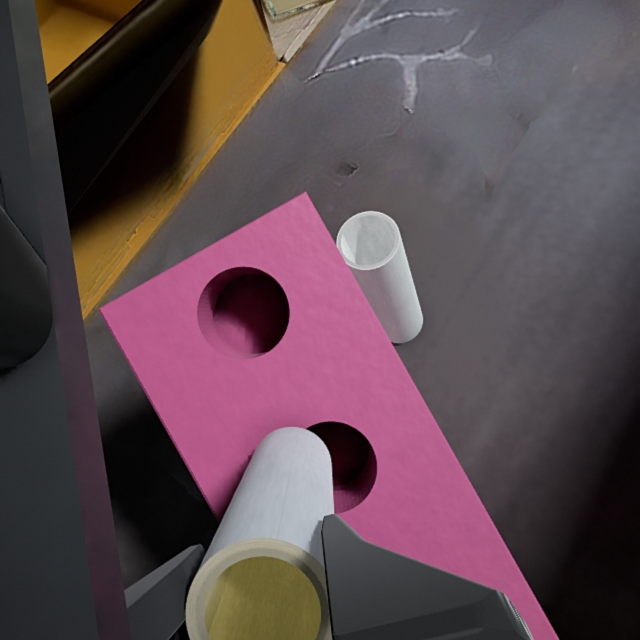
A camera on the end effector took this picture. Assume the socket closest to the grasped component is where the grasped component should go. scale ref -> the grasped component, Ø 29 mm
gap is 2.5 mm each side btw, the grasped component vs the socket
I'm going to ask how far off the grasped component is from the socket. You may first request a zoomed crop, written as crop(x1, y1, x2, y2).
crop(130, 310, 460, 640)
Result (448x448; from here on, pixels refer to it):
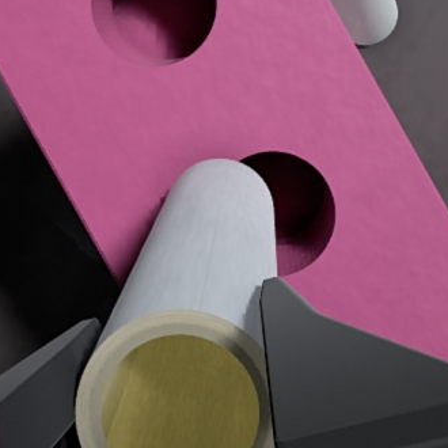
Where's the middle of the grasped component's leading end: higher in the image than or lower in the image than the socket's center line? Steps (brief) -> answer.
Leading end at [219, 212], socket at [272, 214]
Gap along the axis ≈ 1.2 mm
Pushed straight in, it lands at [219, 211]
Its miss has a component of 2.7 px toward the top of the picture
Scale that way ≈ 3.7 px/mm
Offset = 2.7 / 3.7 = 0.7 mm
Answer: Higher
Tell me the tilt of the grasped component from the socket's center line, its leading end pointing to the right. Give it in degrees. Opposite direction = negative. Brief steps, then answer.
Leading end at [219, 212]
50 mm back along its center line: [207, 272]
If it were straight, that would be at [207, 268]
The difference has a component of 0.2 px to the left
At about 4.77 px/mm, that's 0.2 / 4.77 = 0.0 mm
Its tail end leans asin(0.0 / 50) = 0° that way
Answer: 0
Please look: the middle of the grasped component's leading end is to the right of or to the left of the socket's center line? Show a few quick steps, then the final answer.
Leading end at [219, 212], socket at [272, 214]
Gap along the axis ≈ 1.2 mm
Pushed straight in, it lands at [219, 211]
Its miss has a component of 53.0 px to the left
Scale that way ≈ 3.7 px/mm
Offset = 53.0 / 3.7 = 14.3 mm
Answer: Left
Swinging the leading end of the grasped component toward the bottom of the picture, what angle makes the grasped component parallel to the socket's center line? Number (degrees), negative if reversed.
+1
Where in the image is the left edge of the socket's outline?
[209, 214]
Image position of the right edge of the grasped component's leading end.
[273, 212]
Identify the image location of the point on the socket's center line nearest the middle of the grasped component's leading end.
[272, 215]
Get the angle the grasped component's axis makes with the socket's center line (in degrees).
1 deg
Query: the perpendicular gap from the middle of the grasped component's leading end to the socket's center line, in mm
14.3 mm
